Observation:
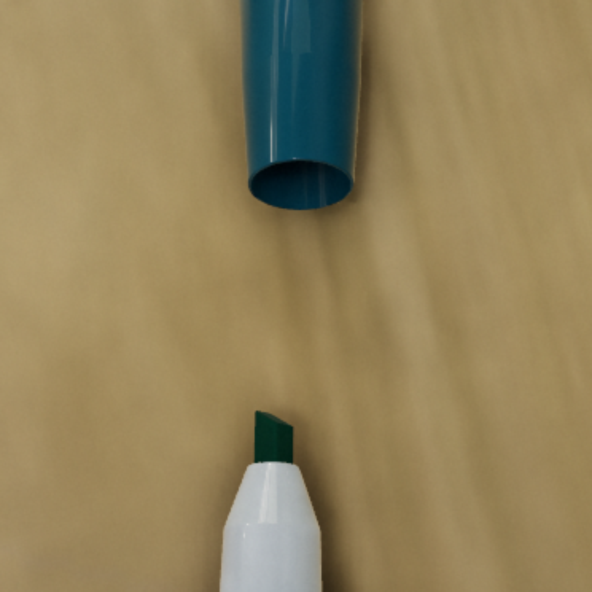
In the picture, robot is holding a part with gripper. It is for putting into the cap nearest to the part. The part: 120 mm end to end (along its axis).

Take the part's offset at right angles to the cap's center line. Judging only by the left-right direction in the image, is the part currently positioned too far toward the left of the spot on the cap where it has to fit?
Yes
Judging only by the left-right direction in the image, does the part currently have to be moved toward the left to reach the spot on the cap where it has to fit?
No
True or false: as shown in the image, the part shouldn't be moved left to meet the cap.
True
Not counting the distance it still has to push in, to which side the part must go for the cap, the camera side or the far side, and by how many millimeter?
To the camera side, 3 mm.
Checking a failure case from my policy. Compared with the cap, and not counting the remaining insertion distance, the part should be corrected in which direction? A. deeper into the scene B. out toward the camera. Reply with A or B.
B
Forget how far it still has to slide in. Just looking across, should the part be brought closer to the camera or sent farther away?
closer
